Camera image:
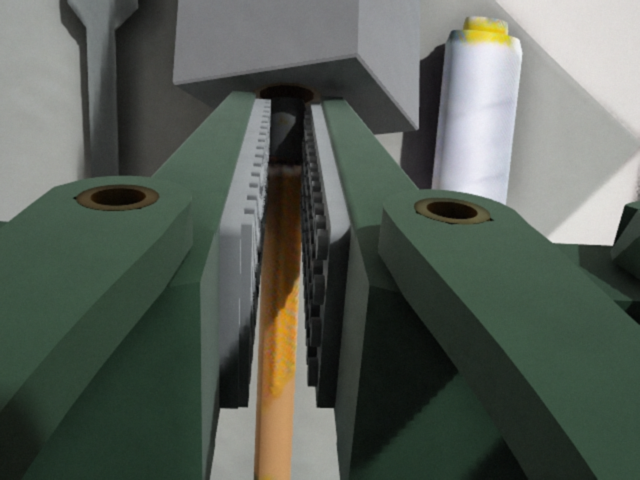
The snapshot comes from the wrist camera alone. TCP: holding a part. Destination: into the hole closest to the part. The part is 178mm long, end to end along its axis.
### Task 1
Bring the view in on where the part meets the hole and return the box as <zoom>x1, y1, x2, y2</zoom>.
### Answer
<zoom>180, 30, 390, 240</zoom>
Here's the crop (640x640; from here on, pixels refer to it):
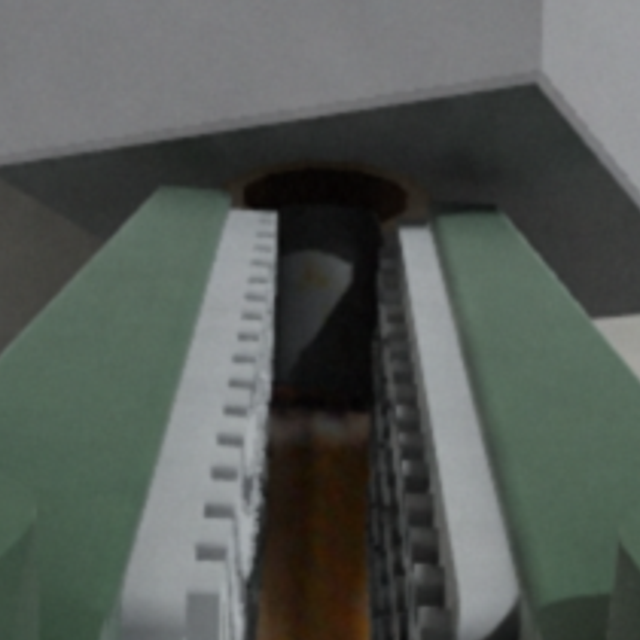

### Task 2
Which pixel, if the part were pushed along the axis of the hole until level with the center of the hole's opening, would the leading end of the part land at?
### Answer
(329,189)

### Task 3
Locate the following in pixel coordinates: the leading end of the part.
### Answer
(328,208)

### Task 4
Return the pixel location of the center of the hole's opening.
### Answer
(326,199)

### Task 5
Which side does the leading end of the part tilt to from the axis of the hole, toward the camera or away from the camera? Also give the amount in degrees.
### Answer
toward, 16.8 degrees

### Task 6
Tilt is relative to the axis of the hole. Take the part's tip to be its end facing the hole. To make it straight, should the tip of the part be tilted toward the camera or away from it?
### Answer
The tip should be tilted 16.8° away from the camera.

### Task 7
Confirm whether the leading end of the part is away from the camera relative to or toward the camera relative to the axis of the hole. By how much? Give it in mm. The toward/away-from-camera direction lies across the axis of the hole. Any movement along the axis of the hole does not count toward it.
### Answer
toward, 1.7 mm

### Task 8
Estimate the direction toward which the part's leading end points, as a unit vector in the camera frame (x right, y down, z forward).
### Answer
[0.05, -0.99, -0.15]

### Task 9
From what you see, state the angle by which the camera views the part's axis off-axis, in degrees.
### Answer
85.7 degrees
